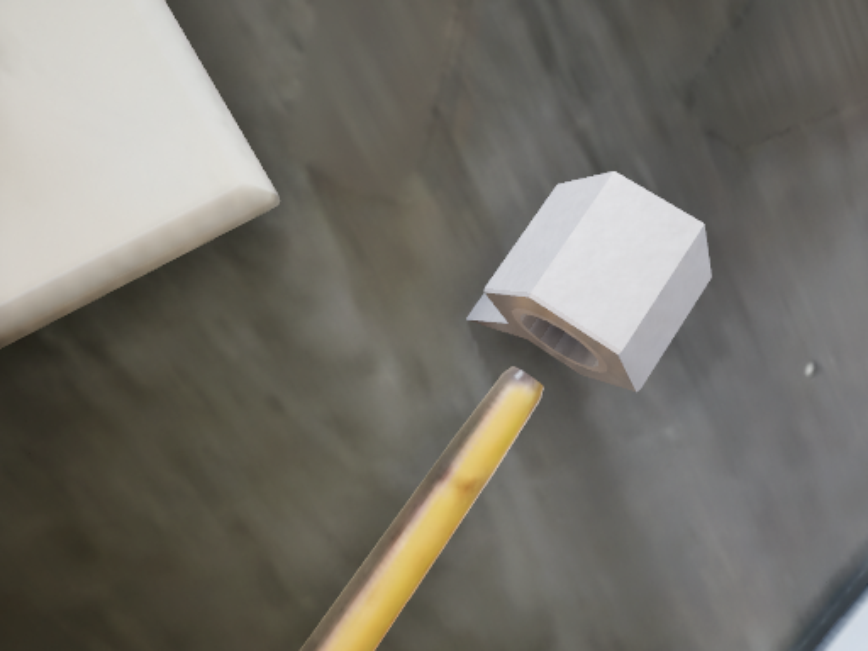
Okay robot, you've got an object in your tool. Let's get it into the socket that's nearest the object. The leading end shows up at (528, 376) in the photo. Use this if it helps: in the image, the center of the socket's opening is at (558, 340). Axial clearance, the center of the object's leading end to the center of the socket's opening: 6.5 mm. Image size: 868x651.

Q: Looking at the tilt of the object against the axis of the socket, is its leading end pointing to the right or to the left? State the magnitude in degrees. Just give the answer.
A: 1 deg right
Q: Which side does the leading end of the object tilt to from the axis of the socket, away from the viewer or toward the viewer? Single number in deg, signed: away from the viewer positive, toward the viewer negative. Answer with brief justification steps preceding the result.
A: Leading end at (528, 376)
50 mm back along its center line: (351, 630)
If it were straight, that would be at (353, 637)
The difference has a component of 3.8 px away from the viewer
At about 2.51 px/mm, that's 3.8 / 2.51 = 1.5 mm
Its tail end leans asin(1.5 / 50) = 2° that way, so its leading end points toward the viewer
Answer: -2
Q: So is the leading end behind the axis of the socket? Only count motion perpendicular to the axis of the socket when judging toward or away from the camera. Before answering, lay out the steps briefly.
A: Leading end at (528, 376), socket at (558, 340)
Gap along the axis ≈ 6.5 mm
Pushed straight in, it lands at (549, 345)
Its miss has a component of 9.0 px away from the viewer
Scale that way ≈ 1.36 px/mm
Offset = 9.0 / 1.36 = 6.6 mm
Answer: yes
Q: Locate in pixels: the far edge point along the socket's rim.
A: (552, 348)
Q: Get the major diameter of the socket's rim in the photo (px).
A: 93
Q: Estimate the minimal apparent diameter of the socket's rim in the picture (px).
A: 21
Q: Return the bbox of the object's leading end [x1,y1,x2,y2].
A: [510, 364, 546, 389]
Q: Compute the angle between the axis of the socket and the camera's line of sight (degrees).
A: 77
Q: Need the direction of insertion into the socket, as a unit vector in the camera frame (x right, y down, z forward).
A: [0.57, -0.81, 0.13]
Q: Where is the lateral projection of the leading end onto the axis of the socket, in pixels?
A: (535, 374)
